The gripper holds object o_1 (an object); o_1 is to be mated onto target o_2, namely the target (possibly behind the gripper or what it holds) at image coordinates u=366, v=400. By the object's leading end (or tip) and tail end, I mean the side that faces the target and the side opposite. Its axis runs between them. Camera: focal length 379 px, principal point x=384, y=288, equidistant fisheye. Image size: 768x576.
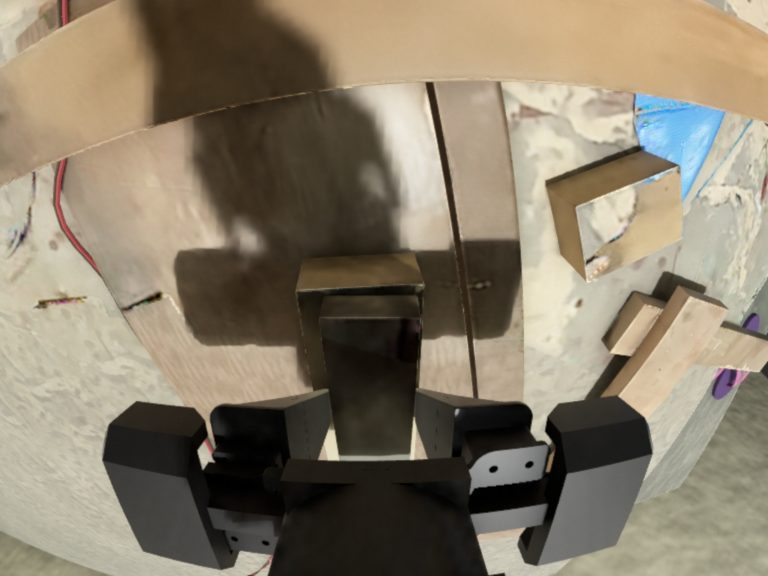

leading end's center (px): x=373, y=382
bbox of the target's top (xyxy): [293, 282, 425, 472]
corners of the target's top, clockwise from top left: x=293, y=289, x=425, y=282, x=414, y=466, x=329, y=472
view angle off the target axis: 47 degrees
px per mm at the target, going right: 1.8
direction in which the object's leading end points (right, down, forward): [0.00, -0.51, 0.86]
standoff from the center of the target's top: 3.8 mm
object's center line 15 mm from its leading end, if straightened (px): x=374, y=403
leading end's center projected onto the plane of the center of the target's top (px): x=372, y=377
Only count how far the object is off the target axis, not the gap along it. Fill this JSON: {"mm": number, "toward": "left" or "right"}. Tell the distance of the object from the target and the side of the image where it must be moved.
{"mm": 4.1, "toward": "left"}
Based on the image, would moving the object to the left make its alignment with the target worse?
No
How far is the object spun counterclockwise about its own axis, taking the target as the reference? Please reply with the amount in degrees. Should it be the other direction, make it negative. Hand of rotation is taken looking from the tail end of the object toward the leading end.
-1
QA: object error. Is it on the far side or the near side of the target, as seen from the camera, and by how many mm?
Near side, 18.1 mm
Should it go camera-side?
No.
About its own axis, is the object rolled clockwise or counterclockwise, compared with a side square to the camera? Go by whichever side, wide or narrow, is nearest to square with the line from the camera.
counterclockwise
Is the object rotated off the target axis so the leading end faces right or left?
right
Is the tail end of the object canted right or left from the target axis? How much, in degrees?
left, 4 degrees
